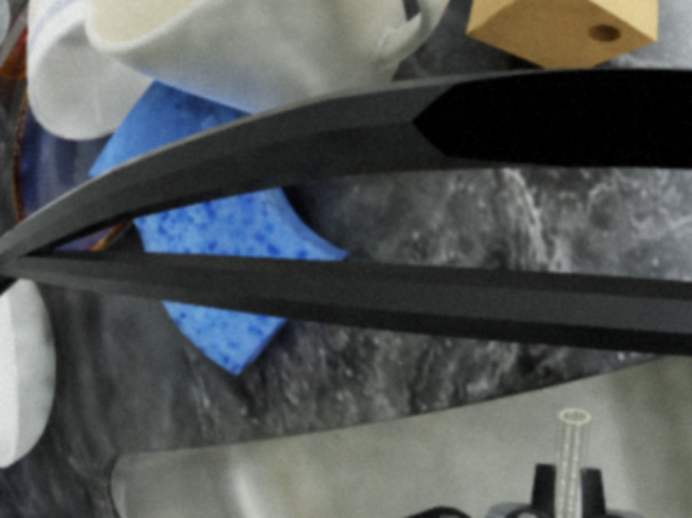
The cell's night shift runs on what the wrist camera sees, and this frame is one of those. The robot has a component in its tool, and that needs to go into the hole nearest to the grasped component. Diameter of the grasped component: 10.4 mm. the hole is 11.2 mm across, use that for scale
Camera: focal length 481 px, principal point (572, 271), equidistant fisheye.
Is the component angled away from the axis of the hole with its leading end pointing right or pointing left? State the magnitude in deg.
0°
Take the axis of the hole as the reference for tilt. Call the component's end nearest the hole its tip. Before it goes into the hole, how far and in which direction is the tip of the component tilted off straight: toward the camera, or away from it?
14° toward the camera
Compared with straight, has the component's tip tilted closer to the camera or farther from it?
Closer to the camera.
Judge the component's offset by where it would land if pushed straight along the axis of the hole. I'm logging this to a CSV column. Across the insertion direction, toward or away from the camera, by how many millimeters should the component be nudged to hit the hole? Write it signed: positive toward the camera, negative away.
4.2
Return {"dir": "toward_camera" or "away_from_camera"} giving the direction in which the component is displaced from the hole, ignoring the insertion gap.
{"dir": "away_from_camera"}
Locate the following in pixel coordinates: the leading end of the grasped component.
(574, 415)
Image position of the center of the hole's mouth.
(604, 33)
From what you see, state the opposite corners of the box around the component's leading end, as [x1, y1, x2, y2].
[557, 407, 591, 423]
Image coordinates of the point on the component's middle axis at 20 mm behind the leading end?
(569, 468)
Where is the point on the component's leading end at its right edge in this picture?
(591, 416)
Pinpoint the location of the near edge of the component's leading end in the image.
(573, 423)
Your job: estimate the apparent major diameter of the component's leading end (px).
34
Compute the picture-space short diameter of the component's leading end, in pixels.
15
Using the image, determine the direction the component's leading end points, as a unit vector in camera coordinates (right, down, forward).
[0.08, -0.98, -0.18]
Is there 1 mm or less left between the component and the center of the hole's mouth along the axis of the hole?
no
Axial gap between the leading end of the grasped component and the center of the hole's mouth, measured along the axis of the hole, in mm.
124.8 mm
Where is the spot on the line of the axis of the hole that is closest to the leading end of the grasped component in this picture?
(572, 418)
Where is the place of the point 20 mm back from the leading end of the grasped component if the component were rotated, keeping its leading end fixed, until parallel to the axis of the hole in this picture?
(569, 474)
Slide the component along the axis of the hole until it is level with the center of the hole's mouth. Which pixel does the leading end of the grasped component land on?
(605, 40)
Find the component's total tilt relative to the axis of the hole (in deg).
14
